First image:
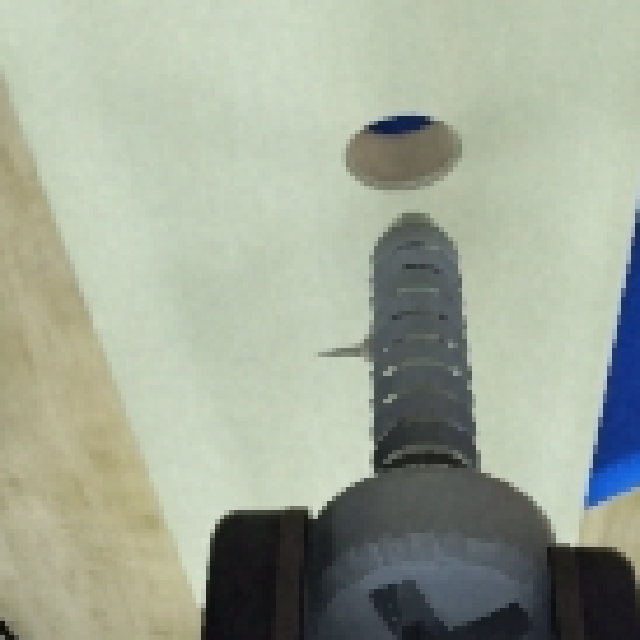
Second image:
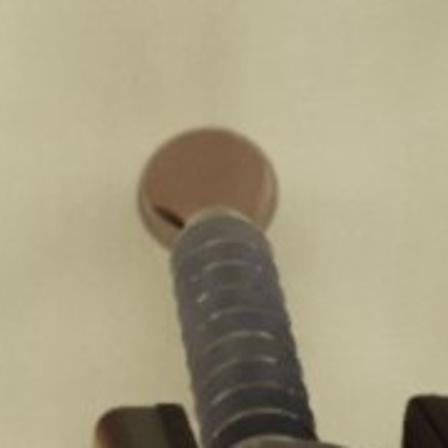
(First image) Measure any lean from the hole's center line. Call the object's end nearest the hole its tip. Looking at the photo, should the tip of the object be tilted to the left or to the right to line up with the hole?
To the left.

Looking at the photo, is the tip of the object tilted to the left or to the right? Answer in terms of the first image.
To the right.

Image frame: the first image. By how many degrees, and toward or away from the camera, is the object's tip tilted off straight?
17 degrees, away from the camera.
